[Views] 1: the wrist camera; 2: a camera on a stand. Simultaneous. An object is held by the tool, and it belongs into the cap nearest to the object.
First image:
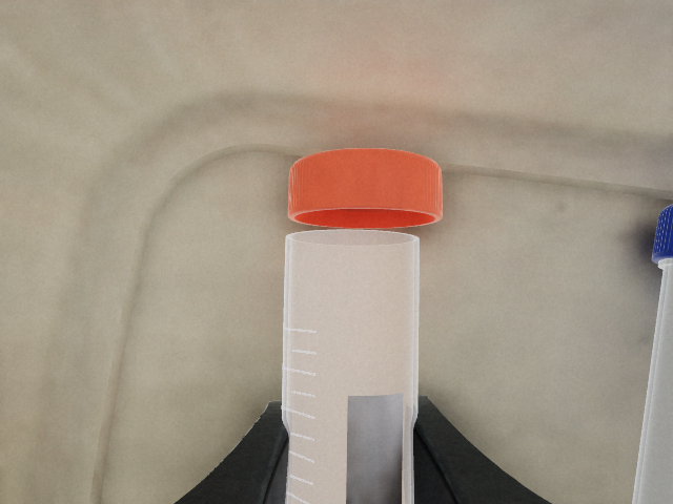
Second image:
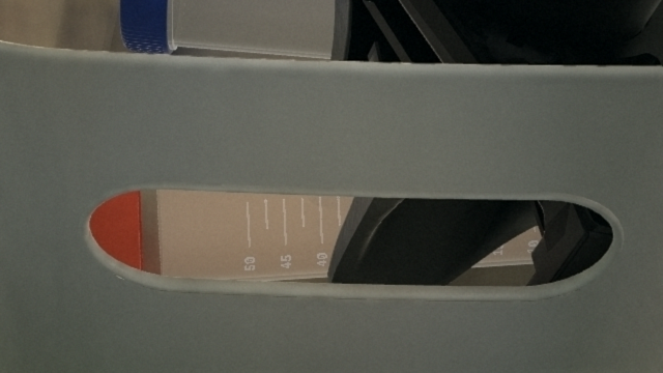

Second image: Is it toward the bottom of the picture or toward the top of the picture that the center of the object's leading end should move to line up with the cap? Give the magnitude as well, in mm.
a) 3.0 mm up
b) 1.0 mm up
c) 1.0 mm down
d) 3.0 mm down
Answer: b
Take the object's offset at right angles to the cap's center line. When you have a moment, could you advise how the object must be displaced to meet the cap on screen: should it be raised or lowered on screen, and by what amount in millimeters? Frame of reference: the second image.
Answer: Raised, 1.0 mm
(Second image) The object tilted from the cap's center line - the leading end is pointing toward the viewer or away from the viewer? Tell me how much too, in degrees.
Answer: away, 1°
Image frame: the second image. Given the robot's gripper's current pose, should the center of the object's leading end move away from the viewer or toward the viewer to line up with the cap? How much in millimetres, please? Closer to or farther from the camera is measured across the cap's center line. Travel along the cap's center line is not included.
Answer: away, 3.0 mm
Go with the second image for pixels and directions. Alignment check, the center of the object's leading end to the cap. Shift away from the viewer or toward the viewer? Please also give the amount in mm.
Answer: away, 3.0 mm
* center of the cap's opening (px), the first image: x=364, y=219
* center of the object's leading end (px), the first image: x=352, y=238
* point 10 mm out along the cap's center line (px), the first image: x=363, y=263
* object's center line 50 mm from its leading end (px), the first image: x=348, y=468
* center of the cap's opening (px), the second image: x=140, y=219
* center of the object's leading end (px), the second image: x=159, y=223
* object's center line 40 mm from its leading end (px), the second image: x=330, y=214
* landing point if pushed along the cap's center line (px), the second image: x=140, y=223
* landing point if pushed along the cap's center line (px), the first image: x=352, y=218
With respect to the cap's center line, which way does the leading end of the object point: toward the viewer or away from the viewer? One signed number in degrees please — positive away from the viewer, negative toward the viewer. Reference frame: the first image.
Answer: 1
